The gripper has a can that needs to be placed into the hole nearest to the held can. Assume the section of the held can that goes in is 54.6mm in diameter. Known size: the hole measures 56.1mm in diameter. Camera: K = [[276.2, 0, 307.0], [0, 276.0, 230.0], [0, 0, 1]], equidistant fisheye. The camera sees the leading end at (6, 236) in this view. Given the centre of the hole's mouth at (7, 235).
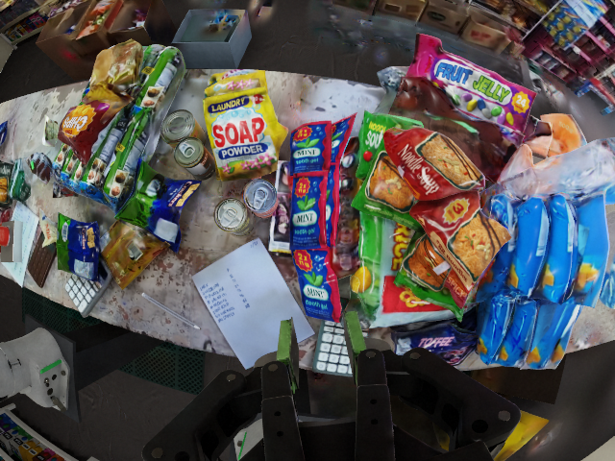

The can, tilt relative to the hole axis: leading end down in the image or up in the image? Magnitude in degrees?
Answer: 1° up
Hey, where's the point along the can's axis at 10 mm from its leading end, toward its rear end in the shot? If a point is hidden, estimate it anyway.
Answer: (3, 236)
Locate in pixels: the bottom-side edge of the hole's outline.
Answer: (6, 246)
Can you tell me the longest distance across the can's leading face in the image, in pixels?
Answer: 20
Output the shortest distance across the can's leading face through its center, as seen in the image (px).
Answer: 8
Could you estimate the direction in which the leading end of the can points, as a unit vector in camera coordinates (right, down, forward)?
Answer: [-0.01, 0.10, 0.99]
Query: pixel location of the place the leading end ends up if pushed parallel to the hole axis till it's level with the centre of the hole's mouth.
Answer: (7, 236)
